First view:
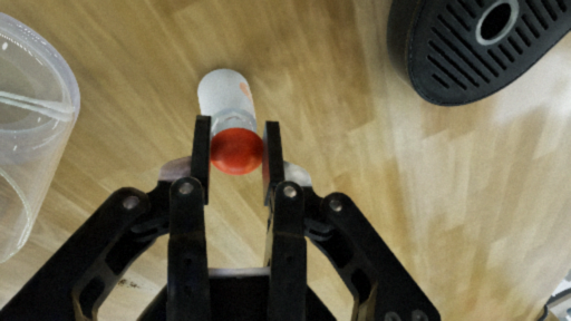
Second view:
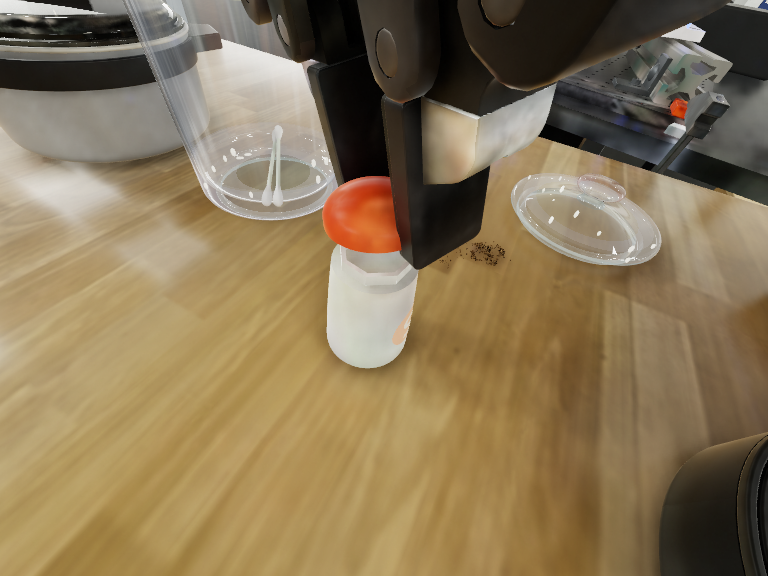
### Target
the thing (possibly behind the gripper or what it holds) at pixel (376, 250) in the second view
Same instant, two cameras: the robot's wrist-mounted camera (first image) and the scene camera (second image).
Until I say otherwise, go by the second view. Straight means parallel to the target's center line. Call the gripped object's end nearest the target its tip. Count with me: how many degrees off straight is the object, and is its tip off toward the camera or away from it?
4.5 degrees, toward the camera.

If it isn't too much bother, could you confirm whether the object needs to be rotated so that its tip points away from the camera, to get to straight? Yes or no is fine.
Yes

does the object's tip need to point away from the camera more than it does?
yes

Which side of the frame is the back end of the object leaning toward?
Left

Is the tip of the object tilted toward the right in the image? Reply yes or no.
yes

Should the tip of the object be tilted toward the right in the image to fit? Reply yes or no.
no

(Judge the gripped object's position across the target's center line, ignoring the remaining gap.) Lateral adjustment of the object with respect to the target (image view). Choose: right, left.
Right

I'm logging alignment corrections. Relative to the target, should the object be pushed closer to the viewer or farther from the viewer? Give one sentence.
It should be pushed farther from the viewer.

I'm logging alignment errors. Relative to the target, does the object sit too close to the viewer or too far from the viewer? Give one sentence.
It sits too close to the viewer.
